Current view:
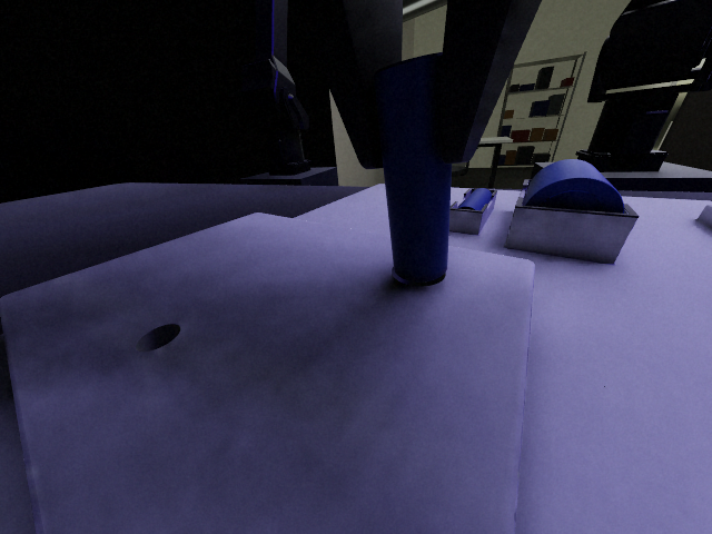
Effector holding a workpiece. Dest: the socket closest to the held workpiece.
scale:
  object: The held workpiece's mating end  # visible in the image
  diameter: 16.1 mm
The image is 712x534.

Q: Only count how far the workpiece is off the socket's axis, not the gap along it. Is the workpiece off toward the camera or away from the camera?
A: toward the camera
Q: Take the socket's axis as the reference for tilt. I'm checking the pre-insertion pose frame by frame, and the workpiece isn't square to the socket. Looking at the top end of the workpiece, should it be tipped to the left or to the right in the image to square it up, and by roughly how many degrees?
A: To the right, about 5°
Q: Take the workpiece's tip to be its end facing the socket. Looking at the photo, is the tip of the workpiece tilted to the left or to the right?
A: To the right.
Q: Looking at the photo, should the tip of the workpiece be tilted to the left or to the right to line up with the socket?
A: To the left.
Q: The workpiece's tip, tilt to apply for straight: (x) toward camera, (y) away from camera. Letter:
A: x
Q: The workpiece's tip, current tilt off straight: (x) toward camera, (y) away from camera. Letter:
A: y
